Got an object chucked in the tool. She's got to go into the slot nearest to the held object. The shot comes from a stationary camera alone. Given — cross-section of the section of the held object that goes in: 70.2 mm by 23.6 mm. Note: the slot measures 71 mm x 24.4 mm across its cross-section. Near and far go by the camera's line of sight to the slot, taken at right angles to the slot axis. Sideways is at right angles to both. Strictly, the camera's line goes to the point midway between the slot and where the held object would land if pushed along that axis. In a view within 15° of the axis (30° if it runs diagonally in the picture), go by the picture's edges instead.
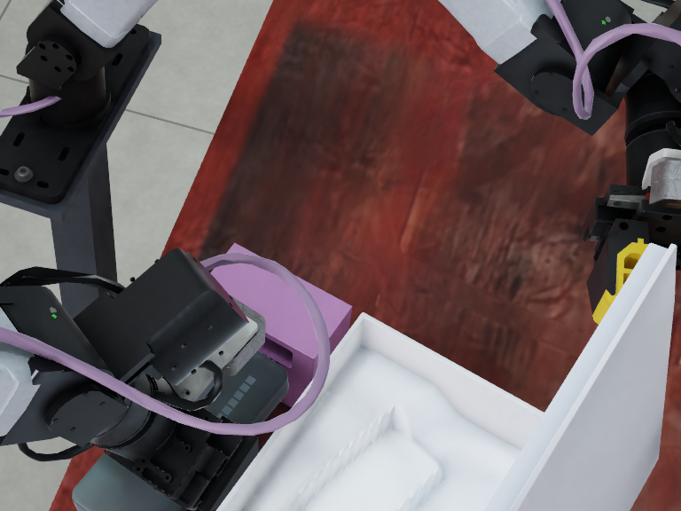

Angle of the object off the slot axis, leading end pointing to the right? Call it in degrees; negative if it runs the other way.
3

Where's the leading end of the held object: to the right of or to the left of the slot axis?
right

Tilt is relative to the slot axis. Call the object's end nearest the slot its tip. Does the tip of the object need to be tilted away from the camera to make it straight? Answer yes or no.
yes

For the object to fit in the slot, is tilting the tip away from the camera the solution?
Yes

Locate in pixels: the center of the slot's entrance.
(250, 337)

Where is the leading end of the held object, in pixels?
(254, 353)

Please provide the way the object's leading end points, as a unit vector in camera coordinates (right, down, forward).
[0.59, -0.71, 0.39]

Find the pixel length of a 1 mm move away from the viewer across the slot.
0.6

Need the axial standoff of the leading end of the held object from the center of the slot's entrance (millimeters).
7 mm

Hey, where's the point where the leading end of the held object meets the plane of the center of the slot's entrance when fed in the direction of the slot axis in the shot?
(260, 346)

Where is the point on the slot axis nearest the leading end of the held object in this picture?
(245, 344)
